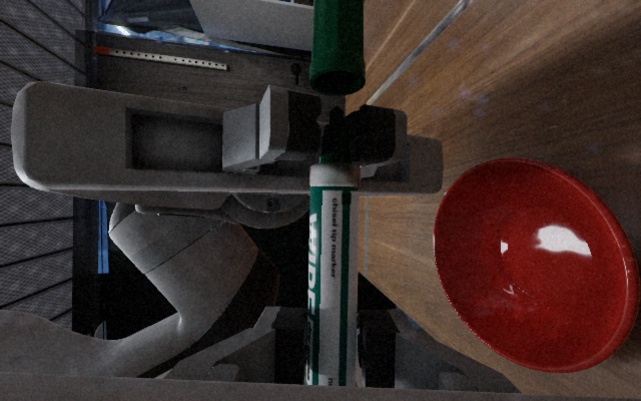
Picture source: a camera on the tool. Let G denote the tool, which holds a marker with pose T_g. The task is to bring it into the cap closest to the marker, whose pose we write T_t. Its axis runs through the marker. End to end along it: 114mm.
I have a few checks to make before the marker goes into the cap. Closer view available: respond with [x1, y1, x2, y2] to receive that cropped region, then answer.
[240, 50, 400, 210]
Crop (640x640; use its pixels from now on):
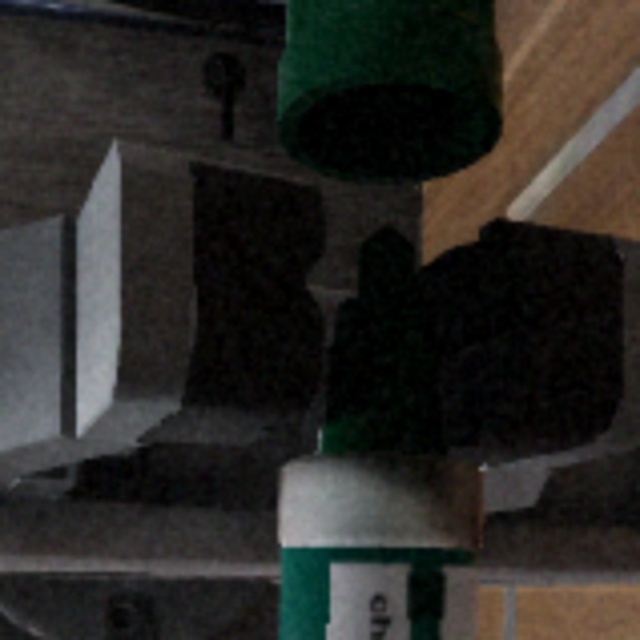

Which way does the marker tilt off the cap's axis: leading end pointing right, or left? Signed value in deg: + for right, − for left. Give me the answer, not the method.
1

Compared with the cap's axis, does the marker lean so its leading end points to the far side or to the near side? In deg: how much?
near side, 2°

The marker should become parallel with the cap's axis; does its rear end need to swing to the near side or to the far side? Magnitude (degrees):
near side, 2°

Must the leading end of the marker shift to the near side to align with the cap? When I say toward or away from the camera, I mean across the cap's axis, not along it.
yes
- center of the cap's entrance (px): (389, 134)
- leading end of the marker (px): (387, 222)
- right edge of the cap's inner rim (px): (485, 133)
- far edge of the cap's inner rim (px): (388, 178)
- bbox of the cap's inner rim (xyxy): [295, 82, 484, 177]
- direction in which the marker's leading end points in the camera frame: [0.02, -1.00, -0.02]
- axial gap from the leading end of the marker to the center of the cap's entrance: 6 mm
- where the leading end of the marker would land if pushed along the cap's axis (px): (387, 154)
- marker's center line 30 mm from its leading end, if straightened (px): (382, 586)
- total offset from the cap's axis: 3 mm
